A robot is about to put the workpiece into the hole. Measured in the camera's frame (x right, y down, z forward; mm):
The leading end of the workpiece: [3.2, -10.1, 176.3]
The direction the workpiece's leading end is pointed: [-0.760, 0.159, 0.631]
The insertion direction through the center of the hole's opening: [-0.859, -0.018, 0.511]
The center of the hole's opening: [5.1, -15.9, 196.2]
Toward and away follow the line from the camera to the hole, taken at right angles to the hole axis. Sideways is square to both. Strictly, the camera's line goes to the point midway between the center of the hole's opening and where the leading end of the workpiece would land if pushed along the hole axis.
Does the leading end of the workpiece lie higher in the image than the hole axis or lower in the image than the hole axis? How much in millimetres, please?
Lower, 4 mm
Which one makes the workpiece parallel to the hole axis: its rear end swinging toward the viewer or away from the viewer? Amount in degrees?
Away, 8°
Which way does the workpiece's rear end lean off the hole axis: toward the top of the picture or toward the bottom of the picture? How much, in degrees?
Up, 11°
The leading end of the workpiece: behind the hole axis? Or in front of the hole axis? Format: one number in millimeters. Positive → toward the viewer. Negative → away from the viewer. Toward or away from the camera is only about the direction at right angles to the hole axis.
18
